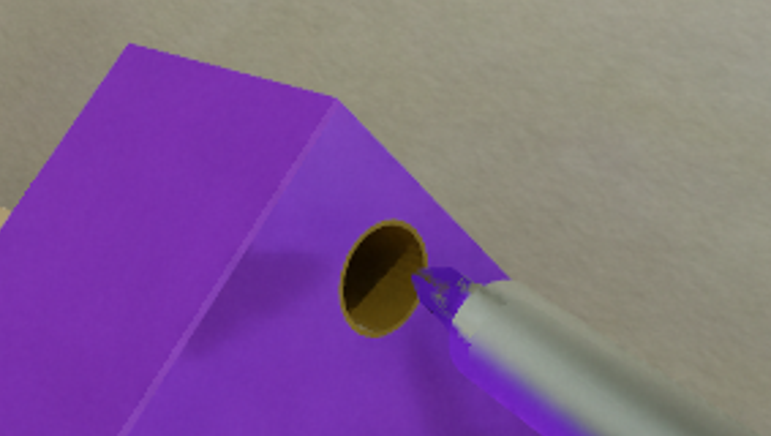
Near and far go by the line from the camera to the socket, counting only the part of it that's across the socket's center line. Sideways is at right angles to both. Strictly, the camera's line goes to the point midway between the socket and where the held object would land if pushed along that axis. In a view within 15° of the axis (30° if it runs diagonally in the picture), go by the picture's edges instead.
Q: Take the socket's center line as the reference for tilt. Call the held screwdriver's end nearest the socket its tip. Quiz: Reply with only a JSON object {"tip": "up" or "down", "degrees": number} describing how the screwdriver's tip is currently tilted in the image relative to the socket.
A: {"tip": "up", "degrees": 9.4}
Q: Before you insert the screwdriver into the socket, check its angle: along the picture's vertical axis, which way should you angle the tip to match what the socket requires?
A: Down
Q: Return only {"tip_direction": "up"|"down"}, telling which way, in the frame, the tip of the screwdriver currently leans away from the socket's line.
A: {"tip_direction": "up"}
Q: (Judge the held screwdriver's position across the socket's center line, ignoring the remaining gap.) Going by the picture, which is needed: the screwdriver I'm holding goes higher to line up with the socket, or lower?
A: lower
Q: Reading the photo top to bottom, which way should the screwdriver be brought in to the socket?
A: Toward the bottom
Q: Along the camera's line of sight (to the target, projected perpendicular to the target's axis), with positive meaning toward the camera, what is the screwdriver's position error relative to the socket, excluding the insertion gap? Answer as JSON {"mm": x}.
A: {"mm": 3.1}
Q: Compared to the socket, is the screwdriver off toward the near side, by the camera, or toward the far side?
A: Toward the near side, 3.1 mm.
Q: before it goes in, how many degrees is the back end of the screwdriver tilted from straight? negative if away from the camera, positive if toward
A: +9.1°
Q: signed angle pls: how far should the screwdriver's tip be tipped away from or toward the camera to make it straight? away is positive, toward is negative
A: -9.1°
